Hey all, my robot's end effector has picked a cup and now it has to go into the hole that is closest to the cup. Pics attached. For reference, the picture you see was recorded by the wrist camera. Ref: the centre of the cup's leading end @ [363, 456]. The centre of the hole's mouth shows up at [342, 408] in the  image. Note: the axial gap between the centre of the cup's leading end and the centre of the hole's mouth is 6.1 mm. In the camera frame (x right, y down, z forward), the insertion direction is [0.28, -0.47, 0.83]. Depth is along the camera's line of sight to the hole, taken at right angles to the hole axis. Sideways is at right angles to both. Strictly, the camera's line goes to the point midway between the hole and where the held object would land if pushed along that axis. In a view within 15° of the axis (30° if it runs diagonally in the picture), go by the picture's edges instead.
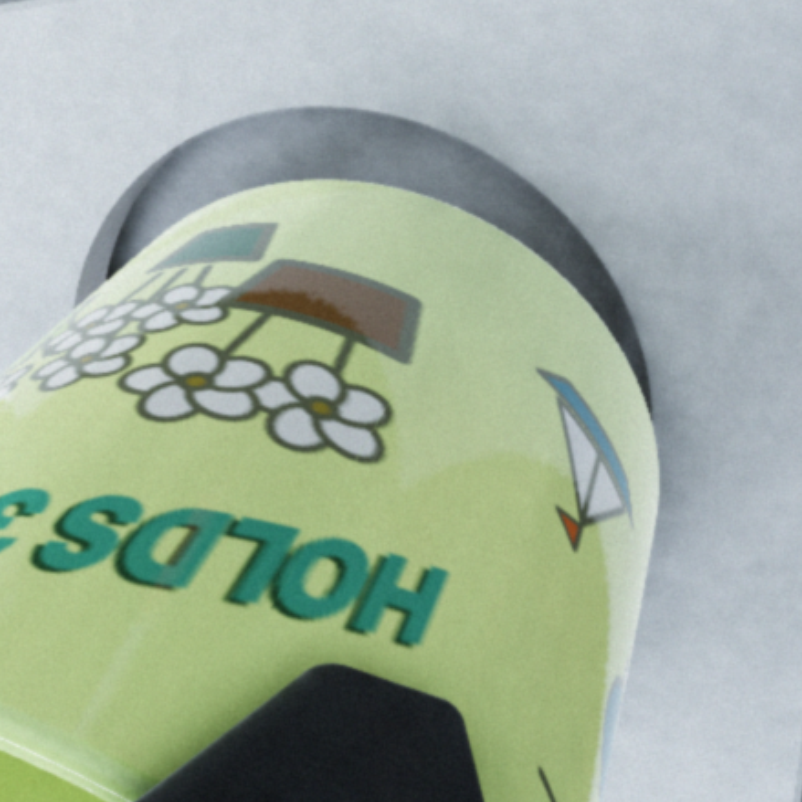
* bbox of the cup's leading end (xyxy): [102, 178, 656, 676]
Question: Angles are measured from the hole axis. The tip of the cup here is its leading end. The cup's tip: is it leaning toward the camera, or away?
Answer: toward
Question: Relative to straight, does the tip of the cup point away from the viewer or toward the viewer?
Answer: toward
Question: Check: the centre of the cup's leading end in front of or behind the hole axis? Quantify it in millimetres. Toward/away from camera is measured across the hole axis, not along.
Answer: behind, 0.8 mm
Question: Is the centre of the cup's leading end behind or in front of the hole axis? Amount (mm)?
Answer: behind, 0.8 mm
